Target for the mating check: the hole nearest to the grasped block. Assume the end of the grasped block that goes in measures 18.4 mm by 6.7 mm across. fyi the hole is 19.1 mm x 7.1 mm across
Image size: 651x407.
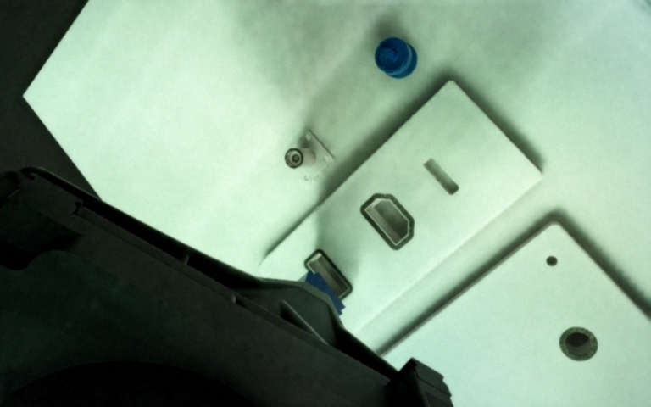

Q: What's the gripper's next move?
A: Tilt the grasped block's rear end 3° down in the image, pivoting on its leading end. Move the grasped block 2.6 mm left and 5.4 mm up in the image. Then guide it straight in.
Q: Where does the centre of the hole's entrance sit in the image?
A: (327, 276)
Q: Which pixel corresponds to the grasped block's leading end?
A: (326, 294)
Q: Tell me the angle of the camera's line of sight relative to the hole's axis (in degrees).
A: 24°
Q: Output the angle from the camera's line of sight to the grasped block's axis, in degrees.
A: 24°
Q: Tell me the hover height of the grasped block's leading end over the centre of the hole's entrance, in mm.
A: 8.9 mm
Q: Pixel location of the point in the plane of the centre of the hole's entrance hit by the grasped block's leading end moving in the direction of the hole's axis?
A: (333, 288)
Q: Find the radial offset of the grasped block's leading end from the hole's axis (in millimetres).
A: 6.0 mm
